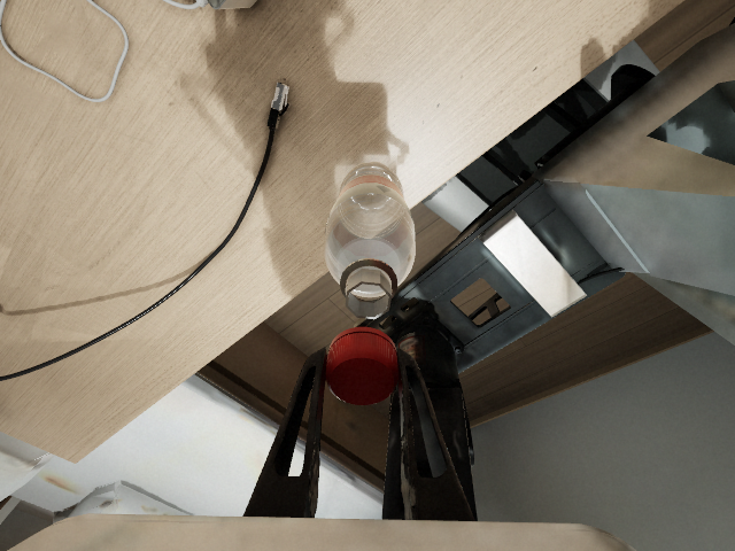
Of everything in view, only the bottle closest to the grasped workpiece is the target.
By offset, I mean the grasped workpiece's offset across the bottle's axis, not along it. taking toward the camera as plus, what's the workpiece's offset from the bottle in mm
-6 mm
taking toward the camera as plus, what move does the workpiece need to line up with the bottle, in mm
+6 mm
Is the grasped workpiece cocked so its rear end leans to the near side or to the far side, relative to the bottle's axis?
Near side
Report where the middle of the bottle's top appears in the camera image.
[368, 301]
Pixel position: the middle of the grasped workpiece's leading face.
[362, 354]
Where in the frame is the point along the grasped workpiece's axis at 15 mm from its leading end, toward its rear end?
[361, 378]
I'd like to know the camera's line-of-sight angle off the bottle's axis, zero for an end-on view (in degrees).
36°
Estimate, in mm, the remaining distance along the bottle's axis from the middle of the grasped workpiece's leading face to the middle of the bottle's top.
33 mm
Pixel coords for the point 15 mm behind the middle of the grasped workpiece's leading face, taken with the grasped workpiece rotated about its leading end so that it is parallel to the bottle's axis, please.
[361, 381]
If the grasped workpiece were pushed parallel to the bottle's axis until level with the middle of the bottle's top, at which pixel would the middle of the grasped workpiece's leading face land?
[364, 309]
